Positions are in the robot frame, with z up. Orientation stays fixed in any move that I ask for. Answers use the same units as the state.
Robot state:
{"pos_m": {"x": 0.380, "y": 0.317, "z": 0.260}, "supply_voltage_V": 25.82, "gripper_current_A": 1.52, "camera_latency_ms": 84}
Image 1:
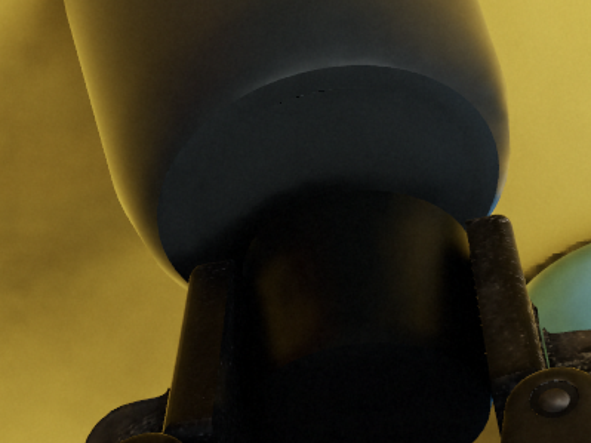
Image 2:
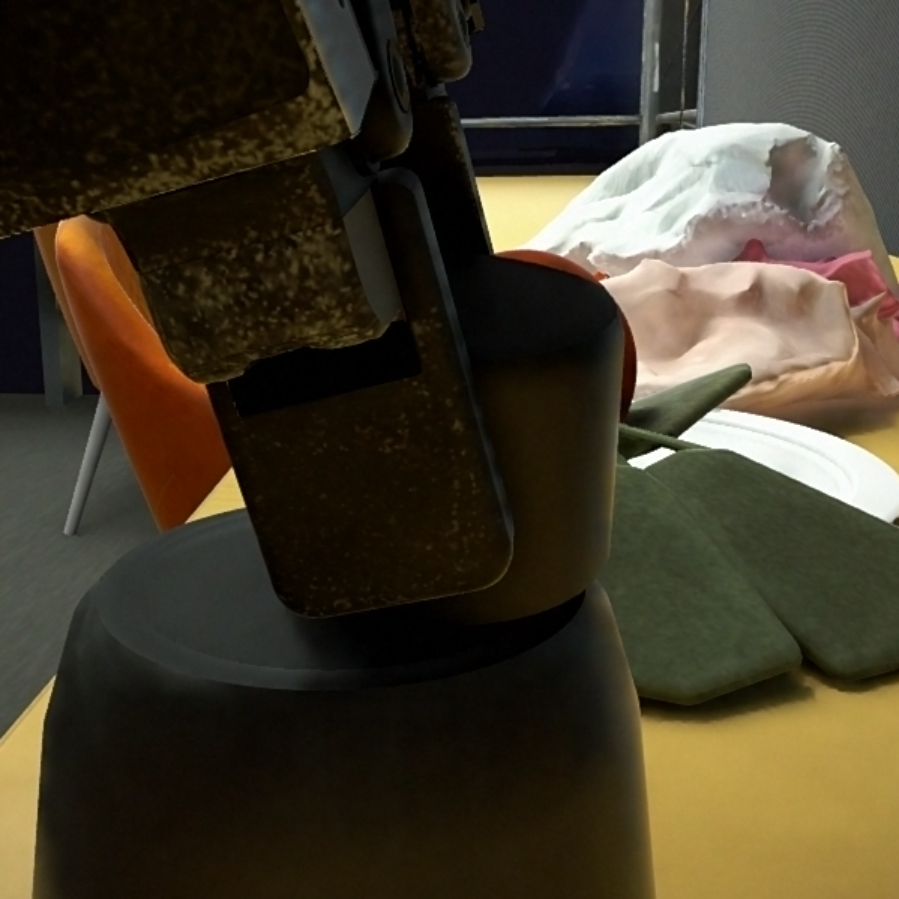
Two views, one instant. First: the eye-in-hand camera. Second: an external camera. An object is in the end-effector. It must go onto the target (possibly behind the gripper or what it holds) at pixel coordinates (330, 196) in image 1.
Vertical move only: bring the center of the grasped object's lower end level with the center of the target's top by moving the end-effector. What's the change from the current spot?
{"x": 0.000, "y": 0.000, "z": -0.006}
